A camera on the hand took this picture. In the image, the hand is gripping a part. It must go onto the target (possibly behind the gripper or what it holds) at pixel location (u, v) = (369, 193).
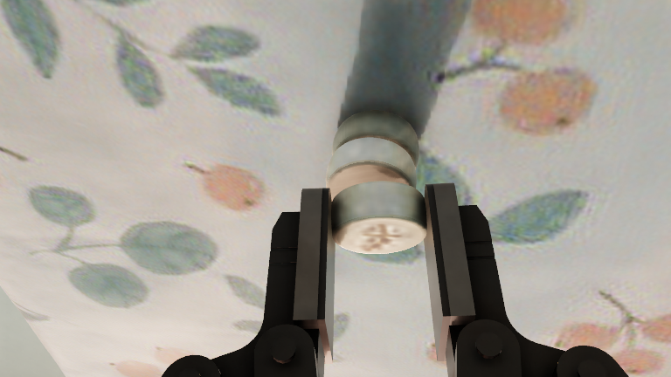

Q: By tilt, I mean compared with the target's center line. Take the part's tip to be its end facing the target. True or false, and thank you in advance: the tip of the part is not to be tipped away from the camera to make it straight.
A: False
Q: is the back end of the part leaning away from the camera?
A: yes
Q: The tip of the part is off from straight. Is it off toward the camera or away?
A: toward
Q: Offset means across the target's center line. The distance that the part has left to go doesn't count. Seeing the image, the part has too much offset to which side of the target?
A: The right
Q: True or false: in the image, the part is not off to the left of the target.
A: True
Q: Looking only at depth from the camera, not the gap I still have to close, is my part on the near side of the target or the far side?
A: It's on the near side.
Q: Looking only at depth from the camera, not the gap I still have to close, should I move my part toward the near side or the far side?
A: Toward the far side.
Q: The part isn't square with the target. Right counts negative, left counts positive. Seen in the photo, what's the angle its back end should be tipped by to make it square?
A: 6.7°
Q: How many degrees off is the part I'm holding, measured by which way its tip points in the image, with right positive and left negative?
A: -6.7°
